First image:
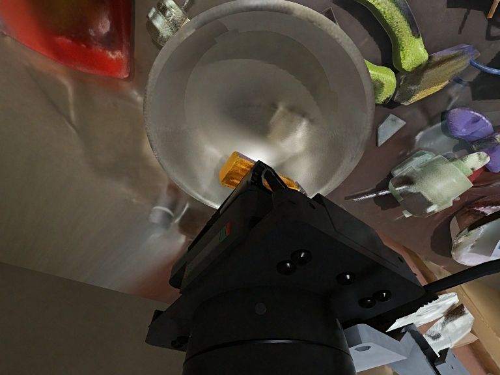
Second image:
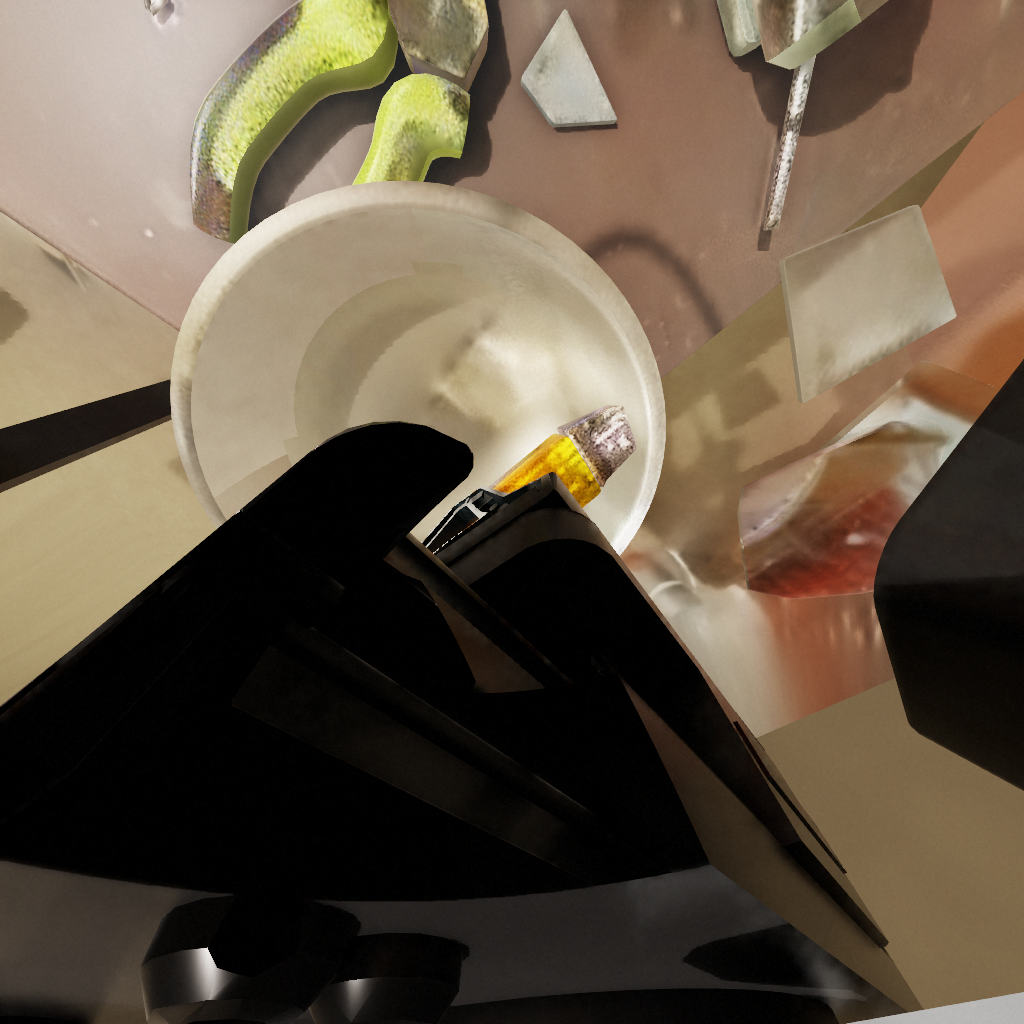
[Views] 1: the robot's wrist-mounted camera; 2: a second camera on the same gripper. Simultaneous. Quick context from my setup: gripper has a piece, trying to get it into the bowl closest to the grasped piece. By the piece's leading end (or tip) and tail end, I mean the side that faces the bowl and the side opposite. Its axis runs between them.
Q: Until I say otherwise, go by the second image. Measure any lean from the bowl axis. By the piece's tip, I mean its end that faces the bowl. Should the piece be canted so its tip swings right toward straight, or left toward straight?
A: Right
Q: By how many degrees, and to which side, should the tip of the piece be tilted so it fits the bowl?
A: 6.3° to the right
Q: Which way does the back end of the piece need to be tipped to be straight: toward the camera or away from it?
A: The back end needs to be tipped away from the camera.
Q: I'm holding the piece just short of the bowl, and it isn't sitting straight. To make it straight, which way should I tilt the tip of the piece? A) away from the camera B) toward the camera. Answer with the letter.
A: B
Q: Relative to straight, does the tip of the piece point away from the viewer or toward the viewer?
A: away
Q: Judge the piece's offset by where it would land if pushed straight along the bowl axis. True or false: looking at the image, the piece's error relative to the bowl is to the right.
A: True
